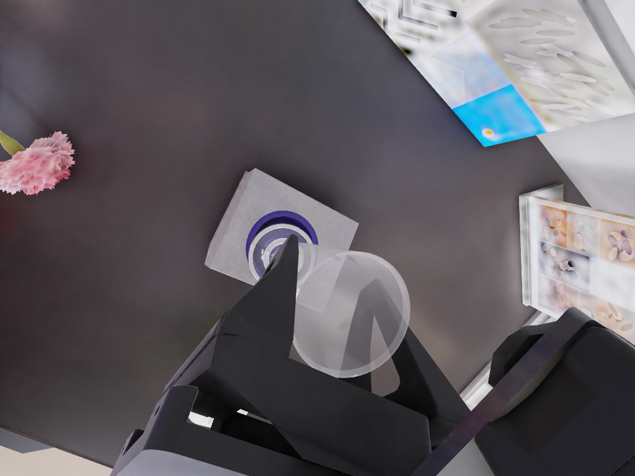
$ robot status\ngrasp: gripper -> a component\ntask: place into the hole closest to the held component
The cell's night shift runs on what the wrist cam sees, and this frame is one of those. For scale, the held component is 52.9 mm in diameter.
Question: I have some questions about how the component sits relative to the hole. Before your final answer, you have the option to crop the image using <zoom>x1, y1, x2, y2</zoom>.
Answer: <zoom>110, 120, 460, 470</zoom>
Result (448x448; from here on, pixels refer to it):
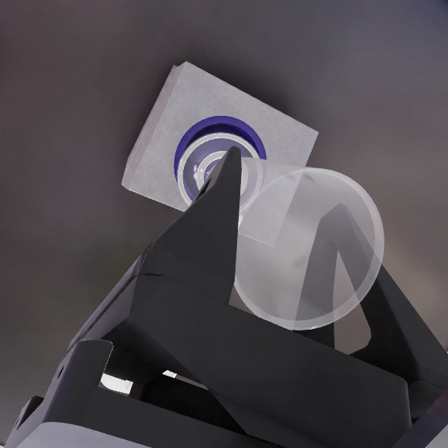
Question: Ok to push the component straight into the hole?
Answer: No. Tilt the component's rear end 6° toward the top of the picture and 7° further from the camera, pivoting on its leading end. Move the component 7.0 mm toward the top of the picture and 6.0 mm further from the camera. Then push it straight in.
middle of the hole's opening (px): (222, 164)
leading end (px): (220, 175)
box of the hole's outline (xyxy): [181, 123, 260, 205]
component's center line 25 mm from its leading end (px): (228, 182)
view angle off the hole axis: 19°
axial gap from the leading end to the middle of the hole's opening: 17.7 mm
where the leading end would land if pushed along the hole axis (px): (211, 173)
